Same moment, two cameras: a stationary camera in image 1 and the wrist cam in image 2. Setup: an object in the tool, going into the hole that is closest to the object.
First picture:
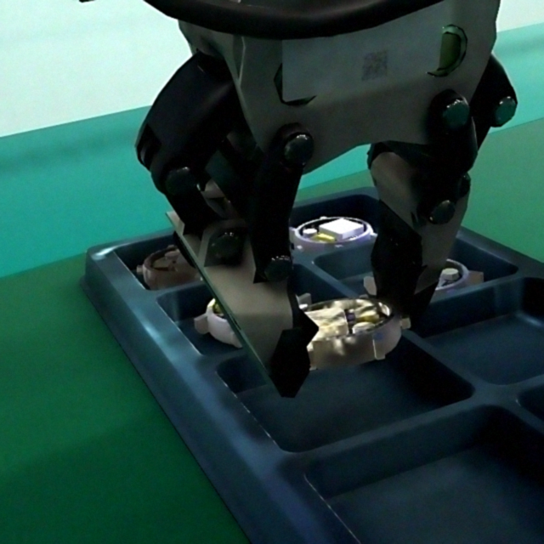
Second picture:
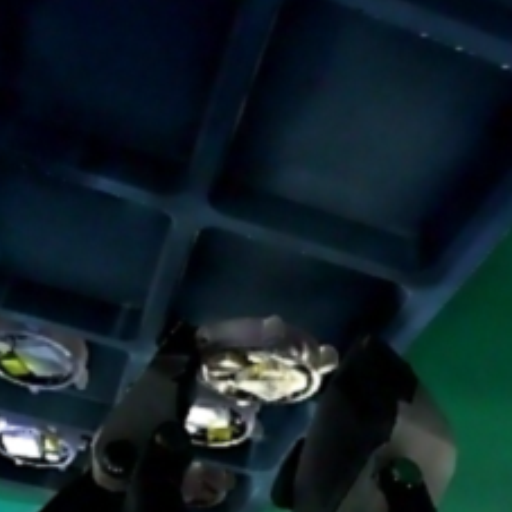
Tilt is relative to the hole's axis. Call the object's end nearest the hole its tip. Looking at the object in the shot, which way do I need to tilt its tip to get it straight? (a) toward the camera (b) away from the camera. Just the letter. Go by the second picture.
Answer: b

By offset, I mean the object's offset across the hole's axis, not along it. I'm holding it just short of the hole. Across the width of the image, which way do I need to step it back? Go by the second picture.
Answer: To the right.

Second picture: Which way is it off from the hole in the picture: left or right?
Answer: Left
